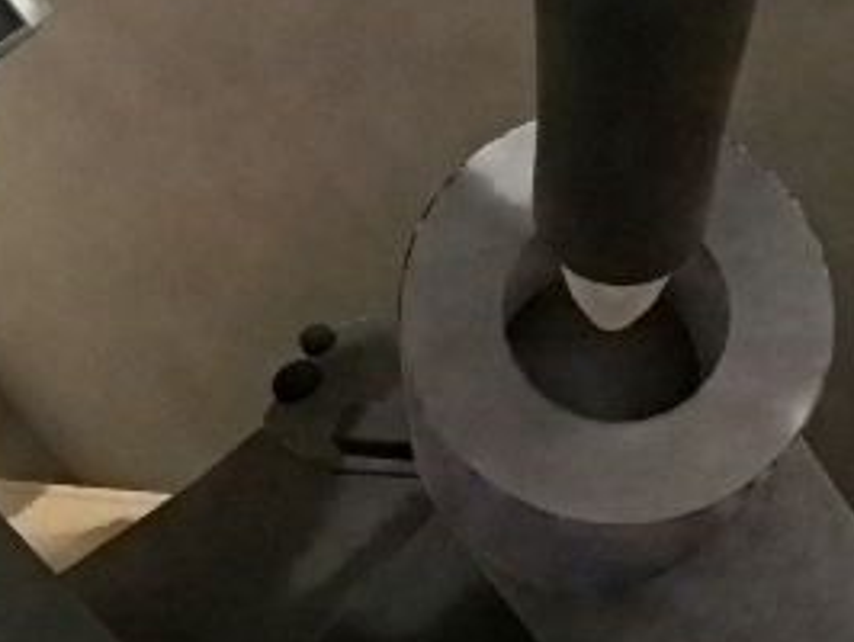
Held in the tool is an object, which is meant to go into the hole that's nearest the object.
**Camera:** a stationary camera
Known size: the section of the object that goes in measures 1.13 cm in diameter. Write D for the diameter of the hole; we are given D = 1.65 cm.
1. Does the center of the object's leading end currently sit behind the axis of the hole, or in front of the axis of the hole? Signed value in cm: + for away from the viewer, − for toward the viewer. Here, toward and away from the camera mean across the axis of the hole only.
-0.04
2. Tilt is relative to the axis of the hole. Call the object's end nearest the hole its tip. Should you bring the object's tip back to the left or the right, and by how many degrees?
The left, 4.3°
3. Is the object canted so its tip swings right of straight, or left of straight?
Right
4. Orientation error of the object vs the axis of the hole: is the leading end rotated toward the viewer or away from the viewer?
toward
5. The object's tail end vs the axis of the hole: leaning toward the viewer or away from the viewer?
away
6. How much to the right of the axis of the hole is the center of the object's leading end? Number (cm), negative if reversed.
-0.03
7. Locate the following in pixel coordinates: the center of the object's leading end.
[612, 306]
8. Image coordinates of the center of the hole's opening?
[615, 310]
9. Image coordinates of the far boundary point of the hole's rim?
[647, 205]
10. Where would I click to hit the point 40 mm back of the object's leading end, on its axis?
[633, 30]
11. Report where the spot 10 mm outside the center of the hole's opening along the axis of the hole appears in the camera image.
[627, 273]
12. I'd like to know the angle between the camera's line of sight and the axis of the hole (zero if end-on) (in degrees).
15.4°
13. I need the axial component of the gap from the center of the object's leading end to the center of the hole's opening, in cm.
0.23 cm
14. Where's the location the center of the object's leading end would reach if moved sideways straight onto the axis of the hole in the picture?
[618, 302]
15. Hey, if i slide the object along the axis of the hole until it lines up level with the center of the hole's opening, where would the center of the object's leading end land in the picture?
[610, 314]
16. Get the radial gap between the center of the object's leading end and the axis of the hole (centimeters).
0.05 cm
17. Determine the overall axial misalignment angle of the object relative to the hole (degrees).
7.0°
